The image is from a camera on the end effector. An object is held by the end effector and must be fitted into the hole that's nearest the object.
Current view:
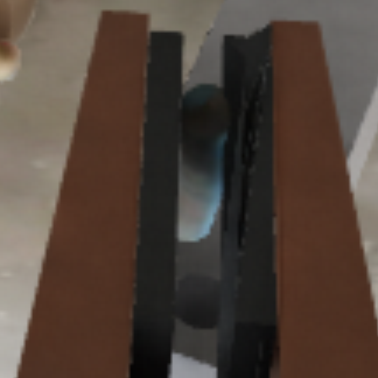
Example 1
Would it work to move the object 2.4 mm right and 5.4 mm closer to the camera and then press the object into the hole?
No. Tilt the object's back end 11.5 degrees farther from the camera, pivoting on its leading end. Then make that move, and guide it straight in.
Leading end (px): x=188, y=224
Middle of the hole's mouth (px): x=201, y=301
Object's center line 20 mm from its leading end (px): x=200, y=146
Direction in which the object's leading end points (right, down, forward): [-0.01, 0.38, 0.93]
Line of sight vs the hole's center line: 30.3 degrees
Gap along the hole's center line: 5.8 mm
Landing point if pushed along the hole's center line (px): x=184, y=254
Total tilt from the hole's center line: 11.5 degrees
